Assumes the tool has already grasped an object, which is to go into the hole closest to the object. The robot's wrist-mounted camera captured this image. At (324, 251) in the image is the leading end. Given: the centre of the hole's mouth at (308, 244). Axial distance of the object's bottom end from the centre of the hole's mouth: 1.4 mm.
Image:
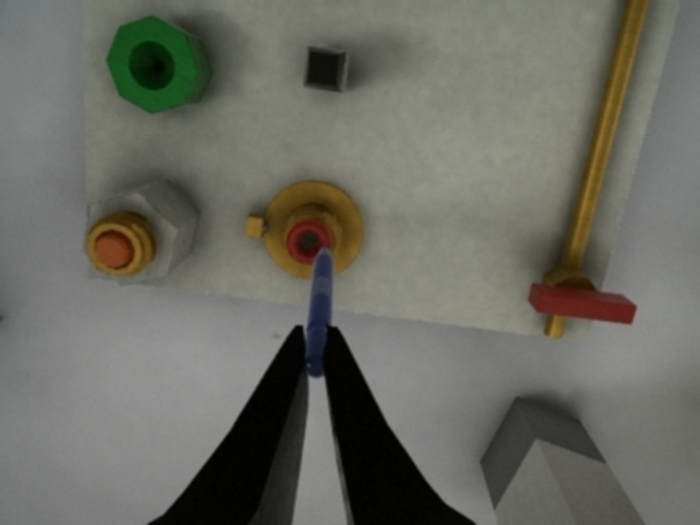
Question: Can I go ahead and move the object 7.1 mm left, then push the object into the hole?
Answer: Not yet. Tilt the object's rear end 5° left and 7° toward the camera, pivoting on its leading end. Then make that move, and slide it straight in.

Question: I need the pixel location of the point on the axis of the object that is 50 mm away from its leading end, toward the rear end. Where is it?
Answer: (319, 317)

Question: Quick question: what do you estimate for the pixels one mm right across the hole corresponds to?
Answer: 2.5

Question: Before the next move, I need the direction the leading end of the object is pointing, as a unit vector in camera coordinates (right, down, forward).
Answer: [-0.01, -0.44, 0.90]

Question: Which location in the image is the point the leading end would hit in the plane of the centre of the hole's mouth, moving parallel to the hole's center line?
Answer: (324, 250)
